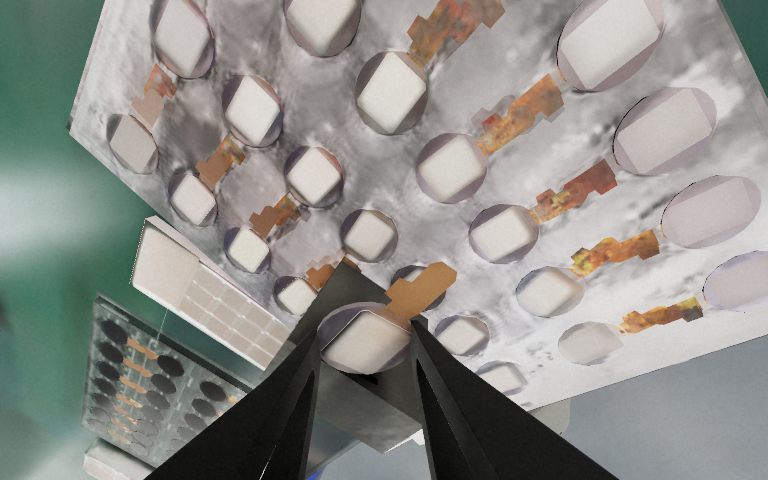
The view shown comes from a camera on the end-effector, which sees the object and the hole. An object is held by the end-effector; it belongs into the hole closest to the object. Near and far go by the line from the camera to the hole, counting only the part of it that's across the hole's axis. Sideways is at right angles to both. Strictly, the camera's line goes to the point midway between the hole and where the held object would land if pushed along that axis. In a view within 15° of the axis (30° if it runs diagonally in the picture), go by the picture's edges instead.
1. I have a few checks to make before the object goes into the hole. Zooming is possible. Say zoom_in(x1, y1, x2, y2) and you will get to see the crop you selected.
zoom_in(230, 190, 520, 480)
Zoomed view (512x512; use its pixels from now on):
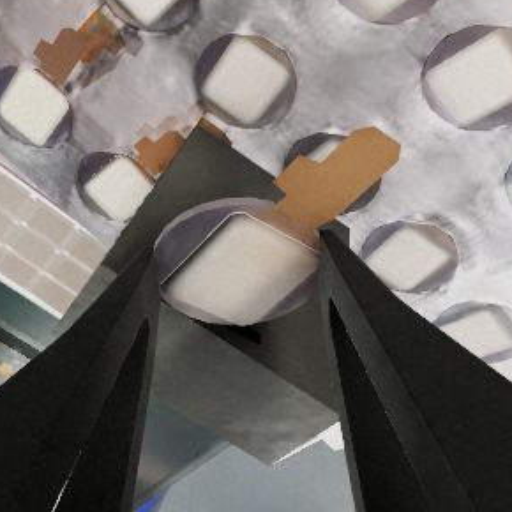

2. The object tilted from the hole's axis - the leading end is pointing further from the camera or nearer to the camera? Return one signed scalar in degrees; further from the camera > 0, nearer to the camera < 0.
-3

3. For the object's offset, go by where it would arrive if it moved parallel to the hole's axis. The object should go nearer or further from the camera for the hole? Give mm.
Further, 12 mm.

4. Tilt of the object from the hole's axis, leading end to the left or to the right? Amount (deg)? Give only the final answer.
1 degree left

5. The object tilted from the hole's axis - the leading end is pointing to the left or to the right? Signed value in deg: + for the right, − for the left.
-1

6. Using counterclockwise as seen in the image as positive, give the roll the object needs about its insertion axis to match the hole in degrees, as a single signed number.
-14

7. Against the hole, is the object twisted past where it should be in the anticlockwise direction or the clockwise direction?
anticlockwise

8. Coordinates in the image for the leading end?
(192, 313)

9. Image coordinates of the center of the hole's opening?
(200, 303)

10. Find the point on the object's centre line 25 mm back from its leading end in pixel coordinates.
(249, 258)

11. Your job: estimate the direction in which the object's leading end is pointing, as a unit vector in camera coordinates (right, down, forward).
[-0.60, 0.71, 0.38]

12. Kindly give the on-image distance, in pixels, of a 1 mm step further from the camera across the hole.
2.9

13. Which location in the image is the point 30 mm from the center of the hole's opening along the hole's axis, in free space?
(257, 244)

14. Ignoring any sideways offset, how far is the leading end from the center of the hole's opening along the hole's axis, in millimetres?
9 mm

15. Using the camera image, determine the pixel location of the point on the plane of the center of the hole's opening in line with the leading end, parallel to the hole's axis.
(176, 331)

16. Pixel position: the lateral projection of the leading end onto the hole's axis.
(217, 286)

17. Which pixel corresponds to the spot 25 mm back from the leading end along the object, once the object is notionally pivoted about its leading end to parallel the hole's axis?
(244, 259)
